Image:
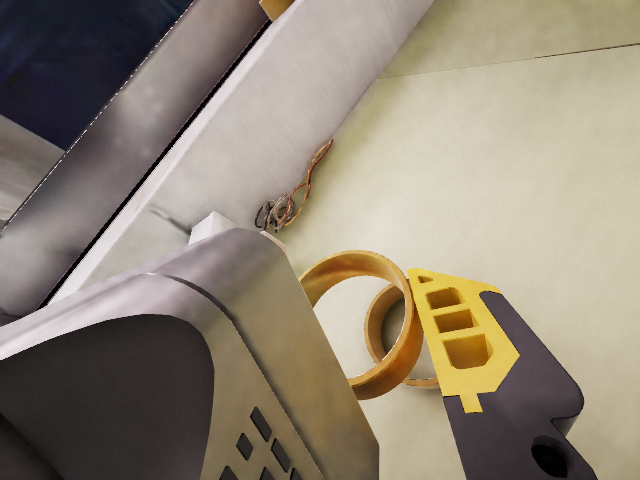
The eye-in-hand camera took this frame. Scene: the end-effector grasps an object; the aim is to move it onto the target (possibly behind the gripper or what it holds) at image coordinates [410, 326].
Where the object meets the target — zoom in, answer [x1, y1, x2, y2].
[300, 170, 610, 480]
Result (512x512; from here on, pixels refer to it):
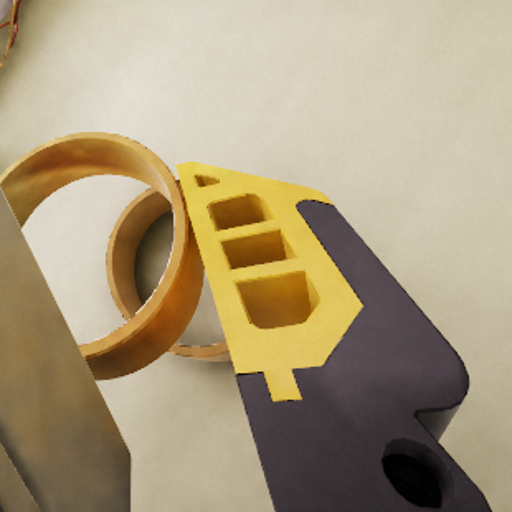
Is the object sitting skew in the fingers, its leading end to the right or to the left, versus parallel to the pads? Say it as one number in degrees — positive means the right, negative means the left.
0
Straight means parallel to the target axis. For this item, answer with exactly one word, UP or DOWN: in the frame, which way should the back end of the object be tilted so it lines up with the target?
DOWN
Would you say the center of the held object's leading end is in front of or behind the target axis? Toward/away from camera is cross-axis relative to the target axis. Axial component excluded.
Behind
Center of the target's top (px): (183, 258)
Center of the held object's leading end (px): (92, 258)
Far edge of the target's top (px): (114, 221)
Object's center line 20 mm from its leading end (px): (68, 232)
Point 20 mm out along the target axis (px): (164, 245)
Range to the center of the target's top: 18.0 cm
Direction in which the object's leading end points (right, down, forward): [0.45, 0.60, 0.66]
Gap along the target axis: 42.9 mm
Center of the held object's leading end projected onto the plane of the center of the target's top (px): (144, 283)
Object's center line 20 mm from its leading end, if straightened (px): (60, 242)
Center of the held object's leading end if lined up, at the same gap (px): (138, 227)
